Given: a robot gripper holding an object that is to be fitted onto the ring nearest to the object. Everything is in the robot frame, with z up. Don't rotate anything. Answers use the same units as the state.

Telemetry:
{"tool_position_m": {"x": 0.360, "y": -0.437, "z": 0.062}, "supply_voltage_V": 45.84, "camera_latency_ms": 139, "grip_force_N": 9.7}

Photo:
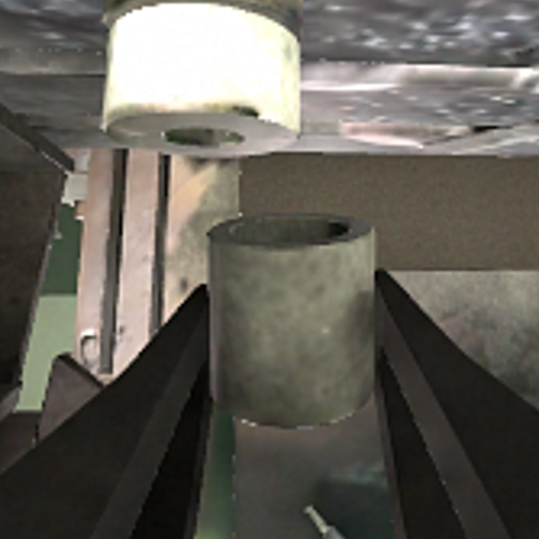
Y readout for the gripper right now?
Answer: -0.437 m
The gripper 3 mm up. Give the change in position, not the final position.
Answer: {"x": 0.000, "y": 0.000, "z": 0.003}
